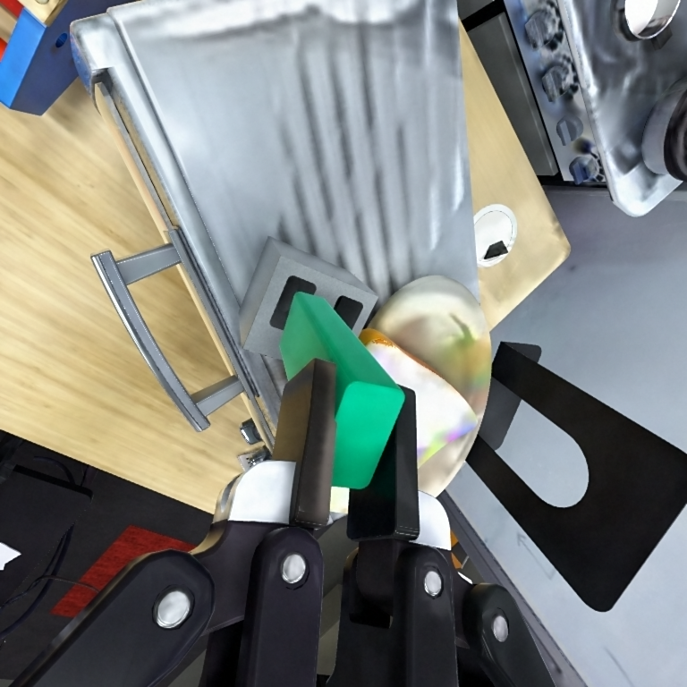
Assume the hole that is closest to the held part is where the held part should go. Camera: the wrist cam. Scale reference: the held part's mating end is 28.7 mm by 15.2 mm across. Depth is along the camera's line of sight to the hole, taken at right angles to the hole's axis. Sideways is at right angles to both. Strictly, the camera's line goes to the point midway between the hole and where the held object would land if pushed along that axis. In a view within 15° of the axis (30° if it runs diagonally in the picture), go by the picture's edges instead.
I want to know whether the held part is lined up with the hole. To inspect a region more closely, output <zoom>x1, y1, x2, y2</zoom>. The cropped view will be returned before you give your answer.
<zoom>140, 260, 490, 610</zoom>
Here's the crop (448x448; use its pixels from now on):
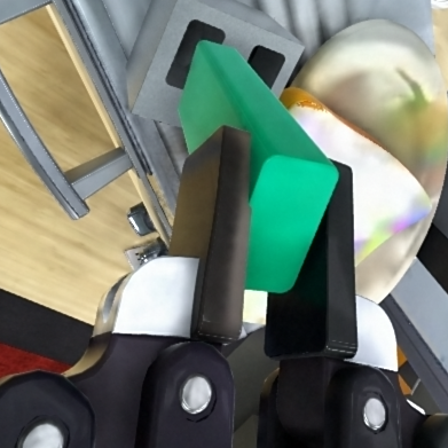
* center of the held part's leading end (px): (207, 81)
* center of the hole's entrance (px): (195, 57)
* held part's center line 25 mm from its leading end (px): (219, 106)
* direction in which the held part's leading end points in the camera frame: [-0.25, -0.35, 0.90]
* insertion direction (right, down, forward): [-0.28, -0.42, 0.86]
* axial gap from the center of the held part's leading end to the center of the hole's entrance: 26 mm
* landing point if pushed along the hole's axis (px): (195, 57)
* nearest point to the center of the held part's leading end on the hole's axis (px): (207, 81)
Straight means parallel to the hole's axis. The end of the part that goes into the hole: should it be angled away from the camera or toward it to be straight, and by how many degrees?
Toward the camera, 5°
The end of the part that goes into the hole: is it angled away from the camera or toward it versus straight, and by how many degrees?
Away from the camera, 5°
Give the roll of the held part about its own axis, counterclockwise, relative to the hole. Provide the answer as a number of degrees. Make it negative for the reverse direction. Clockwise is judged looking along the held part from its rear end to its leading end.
6
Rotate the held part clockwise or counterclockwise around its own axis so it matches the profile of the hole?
clockwise
